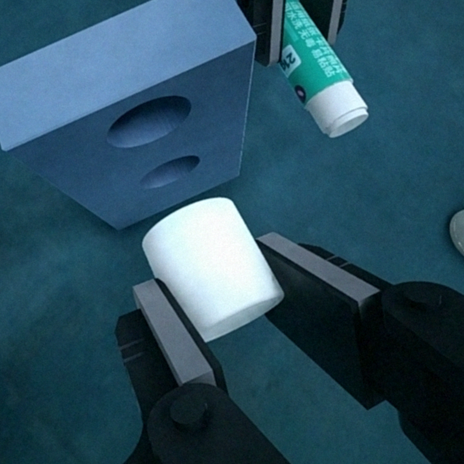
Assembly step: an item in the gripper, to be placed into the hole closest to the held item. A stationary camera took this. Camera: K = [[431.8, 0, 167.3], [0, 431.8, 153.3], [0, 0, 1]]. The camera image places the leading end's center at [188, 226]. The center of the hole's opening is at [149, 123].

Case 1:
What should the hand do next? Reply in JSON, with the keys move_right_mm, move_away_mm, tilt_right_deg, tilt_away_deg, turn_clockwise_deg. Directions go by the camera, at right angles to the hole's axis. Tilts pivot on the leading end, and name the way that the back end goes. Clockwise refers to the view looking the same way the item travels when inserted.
{"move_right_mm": 2.0, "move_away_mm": 3.8, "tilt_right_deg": -2, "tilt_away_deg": 10, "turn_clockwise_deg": 0}
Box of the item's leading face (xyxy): [141, 197, 232, 251]
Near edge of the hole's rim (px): [141, 103]
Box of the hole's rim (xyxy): [106, 95, 191, 147]
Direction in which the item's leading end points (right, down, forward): [-0.40, -0.77, 0.50]
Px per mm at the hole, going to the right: 3.5
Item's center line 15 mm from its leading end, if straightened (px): [214, 283]
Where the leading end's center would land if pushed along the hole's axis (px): [141, 121]
